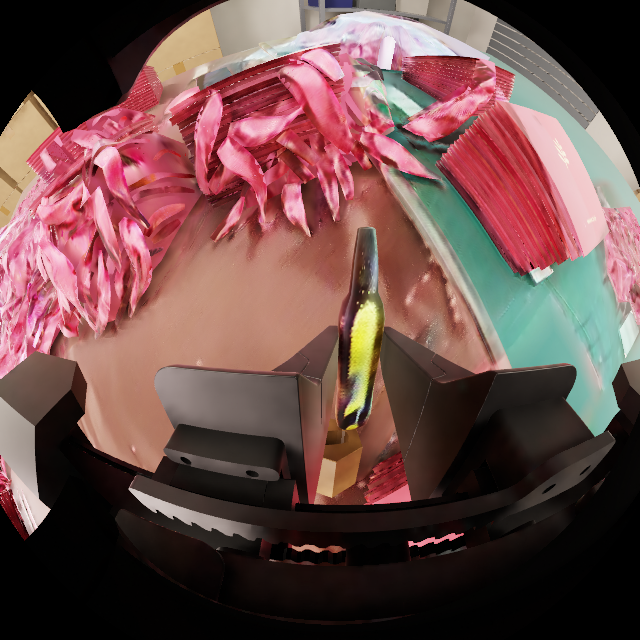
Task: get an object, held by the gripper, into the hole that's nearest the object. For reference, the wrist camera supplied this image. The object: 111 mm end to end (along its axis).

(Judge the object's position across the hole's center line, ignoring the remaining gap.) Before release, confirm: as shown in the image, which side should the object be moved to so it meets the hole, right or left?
Left
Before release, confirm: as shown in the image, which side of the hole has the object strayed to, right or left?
Right
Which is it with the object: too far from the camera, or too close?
Too far from the camera, 7.4 mm.
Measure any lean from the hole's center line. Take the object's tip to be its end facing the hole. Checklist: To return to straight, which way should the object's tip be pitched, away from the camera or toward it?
The tip should be pitched 14° toward the camera.
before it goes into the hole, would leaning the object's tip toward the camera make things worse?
no
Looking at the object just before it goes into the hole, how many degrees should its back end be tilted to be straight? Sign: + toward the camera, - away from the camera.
-14°
